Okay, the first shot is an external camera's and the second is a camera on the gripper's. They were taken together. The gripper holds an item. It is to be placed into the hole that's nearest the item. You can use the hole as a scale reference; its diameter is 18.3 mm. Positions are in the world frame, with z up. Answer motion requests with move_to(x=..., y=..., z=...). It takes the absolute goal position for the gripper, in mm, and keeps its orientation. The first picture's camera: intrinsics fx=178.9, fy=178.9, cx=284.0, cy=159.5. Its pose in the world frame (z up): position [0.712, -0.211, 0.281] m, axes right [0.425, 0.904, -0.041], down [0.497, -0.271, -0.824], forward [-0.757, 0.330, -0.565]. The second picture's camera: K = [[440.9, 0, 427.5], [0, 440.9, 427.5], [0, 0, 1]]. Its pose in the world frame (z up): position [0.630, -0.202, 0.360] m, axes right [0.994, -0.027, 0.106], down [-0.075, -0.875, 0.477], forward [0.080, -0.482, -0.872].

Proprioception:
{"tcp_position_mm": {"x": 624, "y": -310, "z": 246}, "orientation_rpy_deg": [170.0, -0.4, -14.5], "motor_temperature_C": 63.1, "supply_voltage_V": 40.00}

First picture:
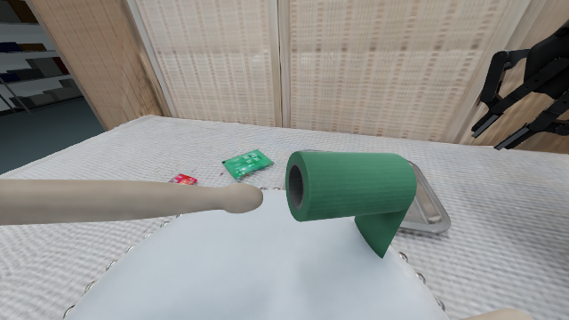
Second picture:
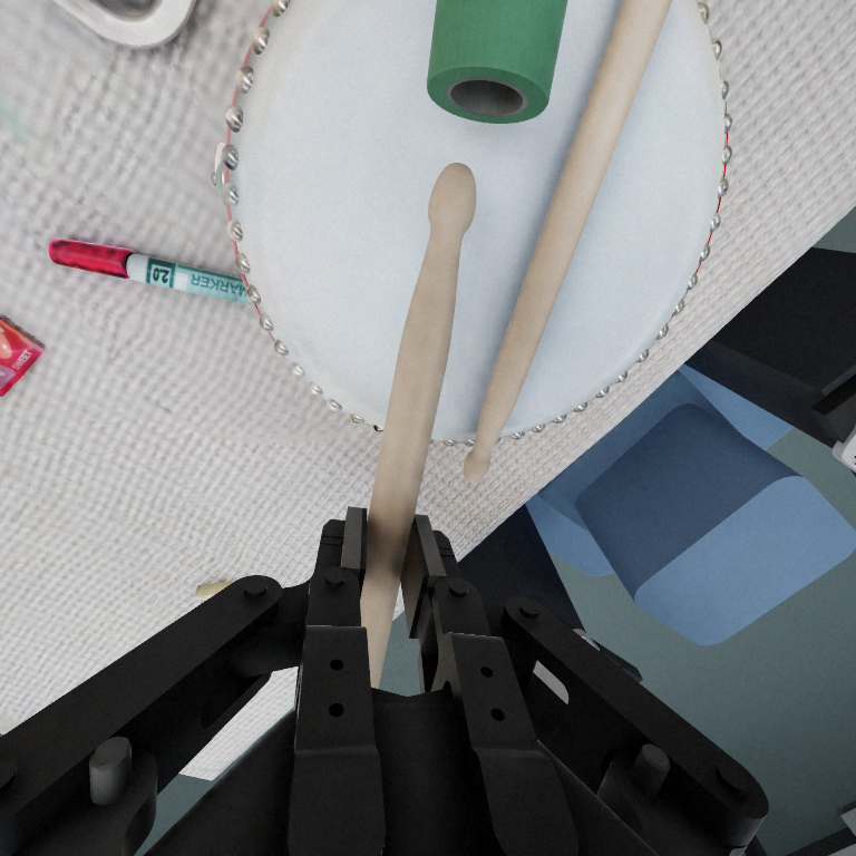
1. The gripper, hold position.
move_to(x=624, y=-310, z=246)

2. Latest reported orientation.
[170.0, -0.4, -14.5]
